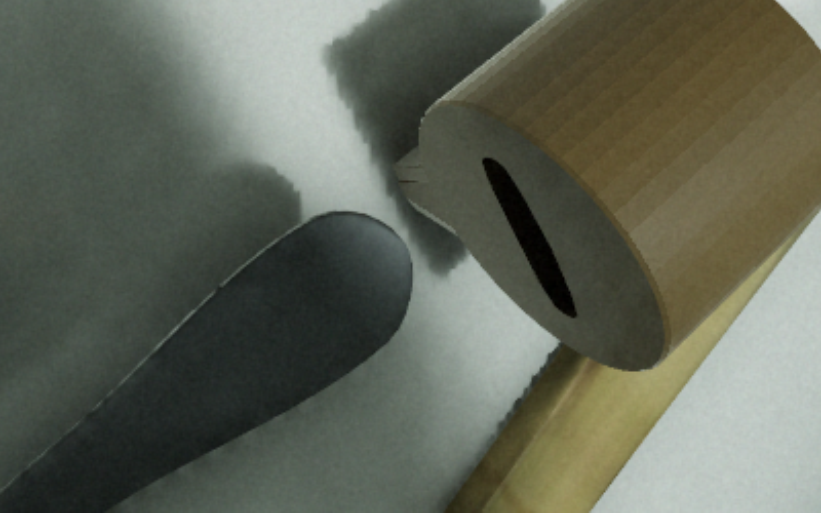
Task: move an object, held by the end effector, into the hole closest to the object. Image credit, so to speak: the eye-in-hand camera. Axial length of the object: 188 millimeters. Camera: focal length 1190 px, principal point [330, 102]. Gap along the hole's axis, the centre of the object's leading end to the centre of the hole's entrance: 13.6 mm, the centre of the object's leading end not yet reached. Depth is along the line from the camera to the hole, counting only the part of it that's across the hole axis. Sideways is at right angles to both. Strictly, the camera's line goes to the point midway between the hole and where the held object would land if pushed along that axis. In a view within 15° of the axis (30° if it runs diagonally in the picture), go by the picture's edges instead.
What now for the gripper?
Tilt the object's tail end 4 deg toward the bottom of the picture and 6 deg to the near side, pivoting on its leading end. Move the object 10.5 mm toward the bottom of the picture. Then guide it straight in.

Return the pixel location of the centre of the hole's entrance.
[532, 240]

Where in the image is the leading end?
[404, 243]

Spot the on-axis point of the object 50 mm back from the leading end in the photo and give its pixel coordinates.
[78, 478]

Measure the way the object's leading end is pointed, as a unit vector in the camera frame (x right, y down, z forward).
[0.81, -0.55, 0.22]

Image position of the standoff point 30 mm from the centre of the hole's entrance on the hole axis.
[364, 387]

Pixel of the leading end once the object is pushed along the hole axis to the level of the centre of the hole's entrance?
[477, 182]

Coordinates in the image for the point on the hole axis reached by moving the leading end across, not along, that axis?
[459, 304]

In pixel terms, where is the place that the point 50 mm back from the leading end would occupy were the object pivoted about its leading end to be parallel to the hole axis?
[92, 504]
